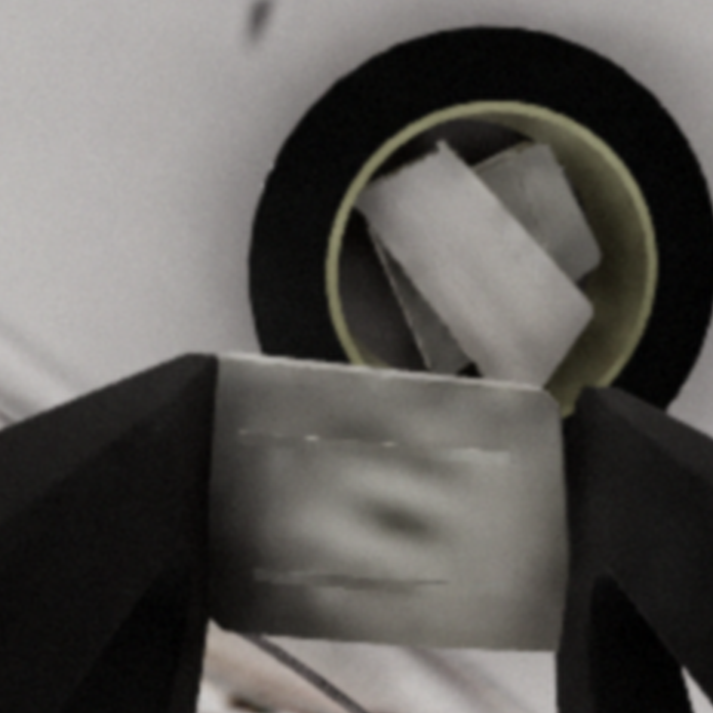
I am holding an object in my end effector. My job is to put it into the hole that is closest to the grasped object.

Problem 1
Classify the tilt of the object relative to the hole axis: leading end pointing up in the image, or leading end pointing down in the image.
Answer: down
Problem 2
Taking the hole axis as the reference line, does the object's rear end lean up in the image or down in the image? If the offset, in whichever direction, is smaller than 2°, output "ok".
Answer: up
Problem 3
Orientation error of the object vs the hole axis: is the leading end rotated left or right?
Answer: right
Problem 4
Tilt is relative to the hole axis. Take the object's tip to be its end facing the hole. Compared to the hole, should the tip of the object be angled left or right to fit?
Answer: Left.
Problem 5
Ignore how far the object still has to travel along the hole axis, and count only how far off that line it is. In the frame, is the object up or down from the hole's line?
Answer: It's down from the line in the frame.
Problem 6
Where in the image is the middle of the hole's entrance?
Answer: (499, 273)
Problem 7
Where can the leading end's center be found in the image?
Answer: (390, 492)
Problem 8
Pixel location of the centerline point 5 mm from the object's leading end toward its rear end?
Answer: (392, 504)
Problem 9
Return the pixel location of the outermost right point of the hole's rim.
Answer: (649, 270)
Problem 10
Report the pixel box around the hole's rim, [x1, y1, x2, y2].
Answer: [338, 112, 647, 426]
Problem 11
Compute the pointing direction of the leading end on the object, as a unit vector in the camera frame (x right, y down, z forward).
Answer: [-0.09, -0.02, 1.00]
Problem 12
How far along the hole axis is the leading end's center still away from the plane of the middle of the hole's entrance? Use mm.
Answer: 32.1 mm
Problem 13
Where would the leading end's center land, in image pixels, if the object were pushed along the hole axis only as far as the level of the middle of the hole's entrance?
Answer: (357, 391)
